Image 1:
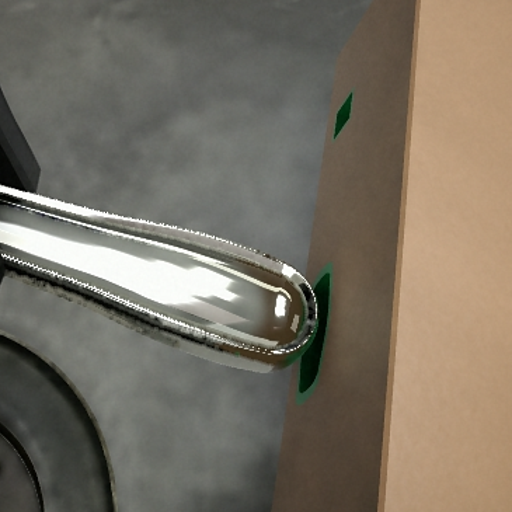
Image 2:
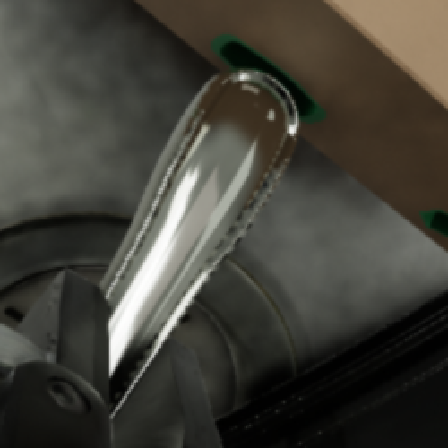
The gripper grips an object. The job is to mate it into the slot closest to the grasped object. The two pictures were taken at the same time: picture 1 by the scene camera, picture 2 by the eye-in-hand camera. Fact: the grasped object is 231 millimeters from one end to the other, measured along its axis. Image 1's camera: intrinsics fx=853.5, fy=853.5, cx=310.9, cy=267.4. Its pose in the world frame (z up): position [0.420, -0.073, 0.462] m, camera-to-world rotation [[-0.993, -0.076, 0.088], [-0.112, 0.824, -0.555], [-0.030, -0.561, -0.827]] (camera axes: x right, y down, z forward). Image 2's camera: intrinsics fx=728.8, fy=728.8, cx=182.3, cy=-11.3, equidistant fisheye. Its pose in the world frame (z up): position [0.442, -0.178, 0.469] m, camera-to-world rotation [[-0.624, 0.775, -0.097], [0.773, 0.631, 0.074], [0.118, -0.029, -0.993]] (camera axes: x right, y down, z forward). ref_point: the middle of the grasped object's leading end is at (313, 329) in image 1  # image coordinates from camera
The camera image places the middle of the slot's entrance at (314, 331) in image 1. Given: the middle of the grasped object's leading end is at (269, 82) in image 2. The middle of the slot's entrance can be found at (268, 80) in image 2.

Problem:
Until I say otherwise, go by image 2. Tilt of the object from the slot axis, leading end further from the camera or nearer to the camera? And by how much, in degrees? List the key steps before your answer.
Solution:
Leading end at (269, 82)
30 mm back along its center line: (192, 214)
If it were straight, that would be at (186, 214)
The difference has a component of 2.1 px nearer to the camera
At about 1.64 px/mm, that's 2.1 / 1.64 = 1.3 mm
Its tail end leans asin(1.3 / 30) = 2° that way, so its leading end points further from the camera
Final answer: 2 deg further
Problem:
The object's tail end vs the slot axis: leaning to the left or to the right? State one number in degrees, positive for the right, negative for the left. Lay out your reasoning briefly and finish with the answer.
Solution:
Leading end at (269, 82)
30 mm back along its center line: (192, 214)
If it were straight, that would be at (186, 214)
The difference has a component of 5.4 px to the right
At about 5.91 px/mm, that's 5.4 / 5.91 = 0.9 mm
Its tail end leans asin(0.9 / 30) = 2° that way, so its leading end points to the left
Final answer: 2
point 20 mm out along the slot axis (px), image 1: (203, 296)
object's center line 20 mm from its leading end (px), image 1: (202, 293)
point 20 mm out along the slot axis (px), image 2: (216, 165)
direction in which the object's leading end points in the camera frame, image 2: [0.48, -0.68, 0.55]
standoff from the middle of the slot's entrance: 0.6 mm
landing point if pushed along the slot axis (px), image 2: (270, 79)
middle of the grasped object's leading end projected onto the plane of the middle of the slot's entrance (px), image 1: (316, 330)
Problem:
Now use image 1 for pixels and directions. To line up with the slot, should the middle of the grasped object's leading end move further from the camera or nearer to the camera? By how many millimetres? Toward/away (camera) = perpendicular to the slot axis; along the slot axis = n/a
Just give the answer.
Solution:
0.6 mm further
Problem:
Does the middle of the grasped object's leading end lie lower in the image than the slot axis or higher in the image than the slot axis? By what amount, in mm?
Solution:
0.3 mm higher
